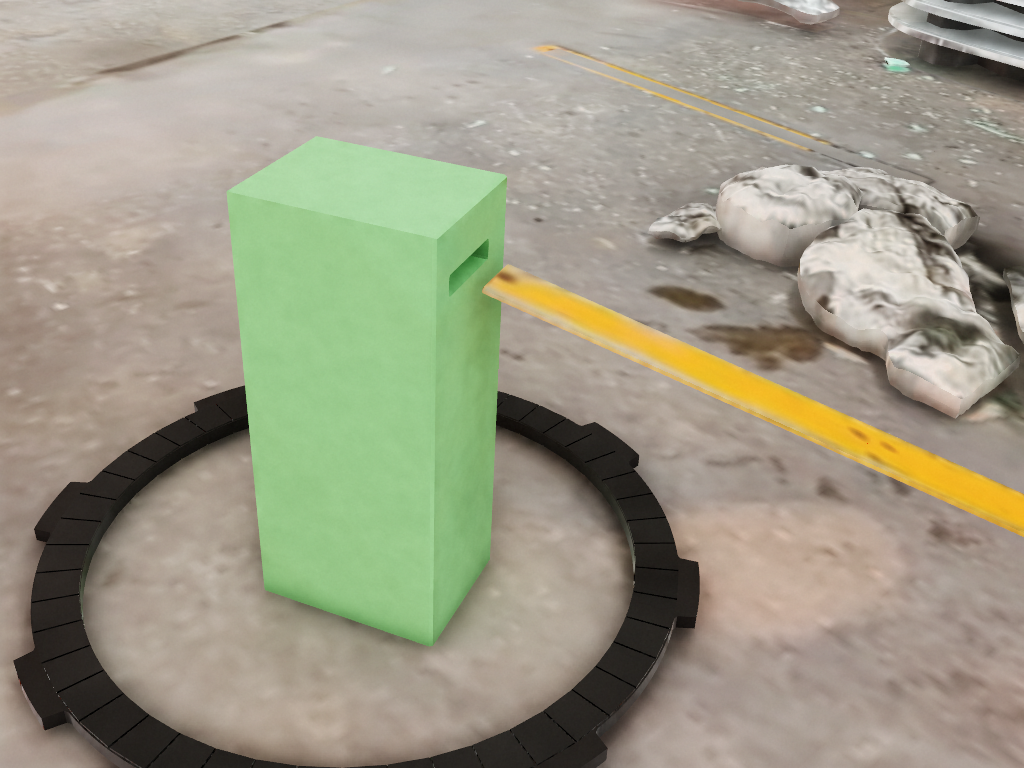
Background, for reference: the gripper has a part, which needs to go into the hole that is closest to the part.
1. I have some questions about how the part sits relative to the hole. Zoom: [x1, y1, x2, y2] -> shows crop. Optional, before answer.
[420, 90, 770, 440]
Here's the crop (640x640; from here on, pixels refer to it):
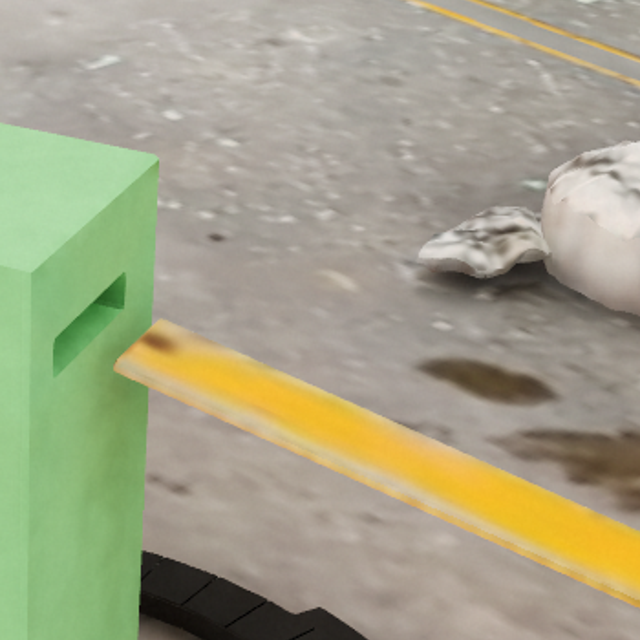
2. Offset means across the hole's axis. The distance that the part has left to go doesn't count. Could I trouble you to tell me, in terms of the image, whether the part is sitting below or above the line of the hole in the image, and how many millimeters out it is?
Below, 0.7 mm
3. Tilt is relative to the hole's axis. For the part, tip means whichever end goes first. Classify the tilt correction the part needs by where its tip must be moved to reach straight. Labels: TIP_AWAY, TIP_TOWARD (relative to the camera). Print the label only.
TIP_AWAY
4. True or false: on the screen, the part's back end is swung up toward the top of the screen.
False
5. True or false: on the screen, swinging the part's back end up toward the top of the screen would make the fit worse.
False
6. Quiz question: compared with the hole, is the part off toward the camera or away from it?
Away from it
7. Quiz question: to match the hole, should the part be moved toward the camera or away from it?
Toward it
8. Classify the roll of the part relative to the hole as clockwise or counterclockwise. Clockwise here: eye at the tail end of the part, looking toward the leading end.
clockwise
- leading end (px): (135, 342)
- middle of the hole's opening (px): (90, 323)
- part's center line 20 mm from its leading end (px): (359, 441)
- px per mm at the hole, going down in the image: 12.5
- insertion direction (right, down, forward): [-0.92, -0.24, 0.30]
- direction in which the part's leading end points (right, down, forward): [-0.90, -0.41, 0.15]
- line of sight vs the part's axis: 78°
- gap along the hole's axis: 2.9 mm
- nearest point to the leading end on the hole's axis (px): (123, 331)
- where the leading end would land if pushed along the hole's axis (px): (103, 335)
